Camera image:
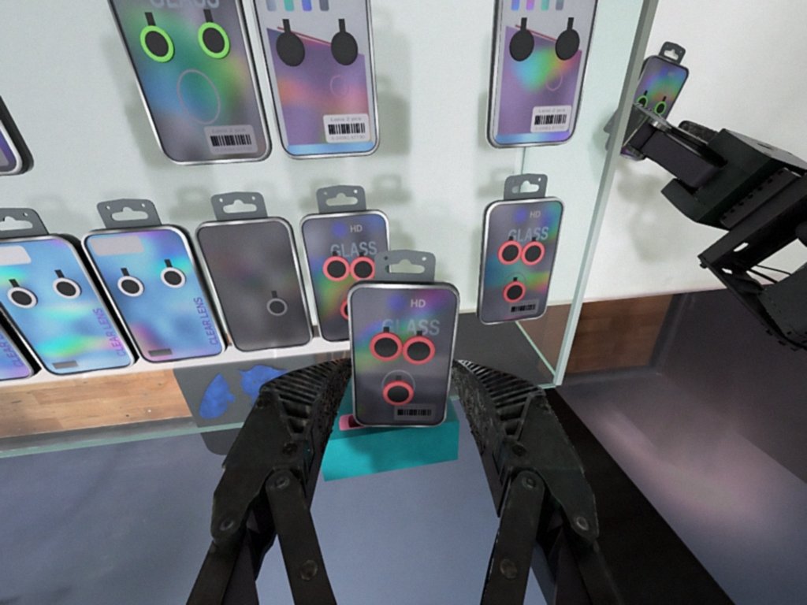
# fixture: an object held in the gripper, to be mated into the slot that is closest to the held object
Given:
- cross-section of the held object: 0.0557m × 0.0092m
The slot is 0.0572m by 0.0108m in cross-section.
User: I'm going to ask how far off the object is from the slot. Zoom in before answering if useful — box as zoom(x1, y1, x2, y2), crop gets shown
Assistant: zoom(230, 140, 560, 470)
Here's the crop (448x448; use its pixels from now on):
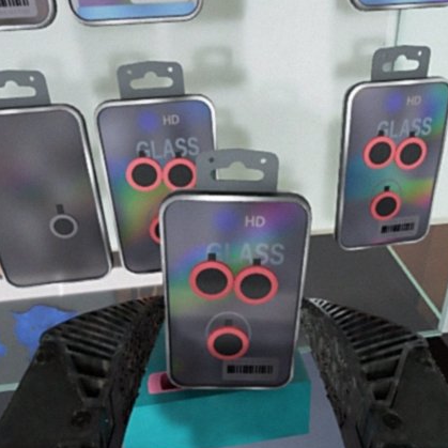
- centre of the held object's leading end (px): [229, 383]
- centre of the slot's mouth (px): [220, 373]
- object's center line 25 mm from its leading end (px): [231, 339]
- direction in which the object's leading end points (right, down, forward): [-0.03, 0.90, 0.43]
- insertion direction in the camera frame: [0.05, 0.89, 0.46]
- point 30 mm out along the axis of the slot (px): [216, 324]
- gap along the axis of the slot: 5 mm
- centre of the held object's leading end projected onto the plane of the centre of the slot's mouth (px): [230, 391]
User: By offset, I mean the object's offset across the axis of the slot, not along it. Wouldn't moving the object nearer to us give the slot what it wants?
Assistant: No
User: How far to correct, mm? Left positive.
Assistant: 4 mm
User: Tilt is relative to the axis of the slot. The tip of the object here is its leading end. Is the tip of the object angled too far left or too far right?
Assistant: Too far left
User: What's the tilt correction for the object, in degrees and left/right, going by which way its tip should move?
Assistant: 5° right
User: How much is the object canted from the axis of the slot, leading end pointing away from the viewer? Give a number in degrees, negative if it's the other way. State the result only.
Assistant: -1
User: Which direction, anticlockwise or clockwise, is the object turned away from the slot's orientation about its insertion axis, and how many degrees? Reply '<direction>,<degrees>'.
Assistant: clockwise,7
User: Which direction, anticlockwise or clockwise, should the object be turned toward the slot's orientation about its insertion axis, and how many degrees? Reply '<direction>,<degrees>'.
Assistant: anticlockwise,7
